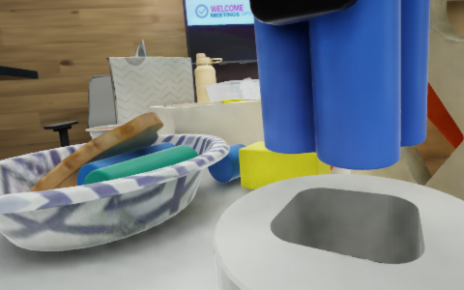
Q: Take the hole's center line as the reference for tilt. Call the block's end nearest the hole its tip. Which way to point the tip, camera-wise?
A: Toward the camera.

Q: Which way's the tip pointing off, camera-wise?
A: Away from the camera.

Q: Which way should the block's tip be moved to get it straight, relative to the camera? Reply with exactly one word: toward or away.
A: toward
